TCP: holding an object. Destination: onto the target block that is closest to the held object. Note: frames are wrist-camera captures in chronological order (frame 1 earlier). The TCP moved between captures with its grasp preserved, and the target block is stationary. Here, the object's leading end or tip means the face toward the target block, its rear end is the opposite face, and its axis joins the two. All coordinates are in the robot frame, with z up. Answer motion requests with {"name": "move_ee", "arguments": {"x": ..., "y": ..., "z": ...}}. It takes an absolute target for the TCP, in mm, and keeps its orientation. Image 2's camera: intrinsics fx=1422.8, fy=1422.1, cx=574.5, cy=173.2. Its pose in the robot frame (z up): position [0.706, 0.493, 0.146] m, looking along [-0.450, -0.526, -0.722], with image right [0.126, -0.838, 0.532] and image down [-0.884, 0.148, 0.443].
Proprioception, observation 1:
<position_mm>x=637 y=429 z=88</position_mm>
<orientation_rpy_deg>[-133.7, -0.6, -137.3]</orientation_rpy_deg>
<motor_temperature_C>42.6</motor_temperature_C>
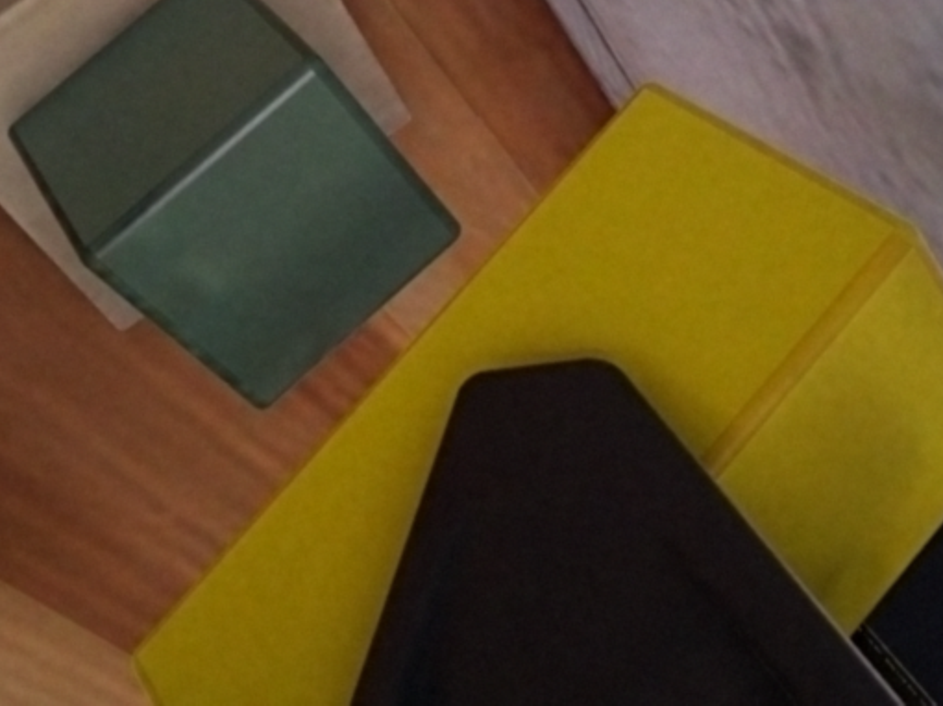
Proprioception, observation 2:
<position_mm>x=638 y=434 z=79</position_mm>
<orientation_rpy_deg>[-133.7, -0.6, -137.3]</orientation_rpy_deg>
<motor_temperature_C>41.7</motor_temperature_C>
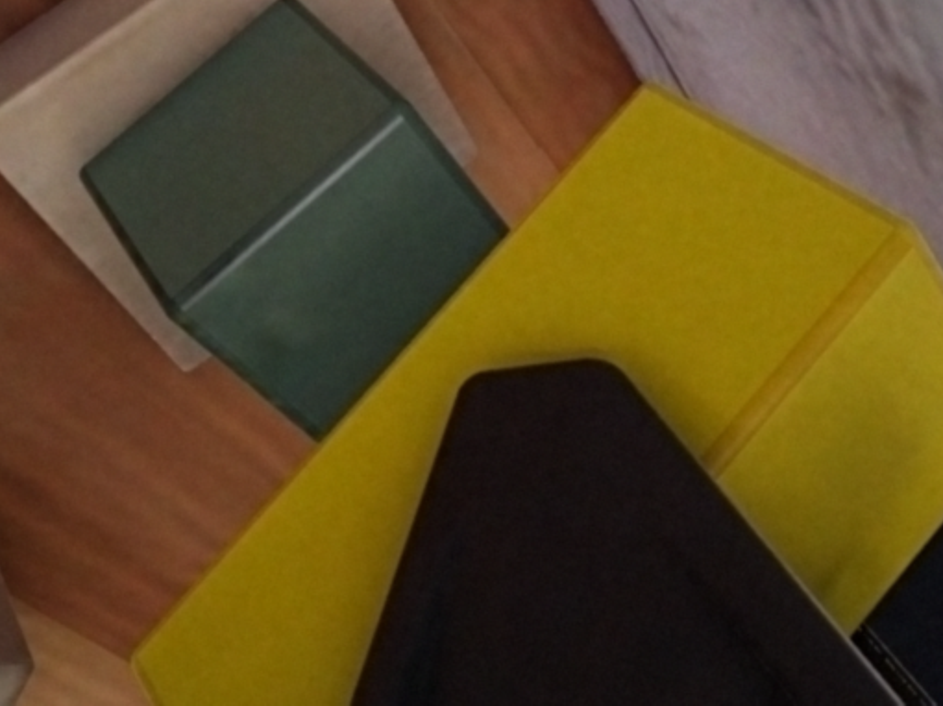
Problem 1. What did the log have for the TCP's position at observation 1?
x=637 y=429 z=88

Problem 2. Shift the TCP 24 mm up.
{"name": "move_ee", "arguments": {"x": 638, "y": 434, "z": 103}}

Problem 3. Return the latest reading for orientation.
[-133.7, -0.6, -137.3]
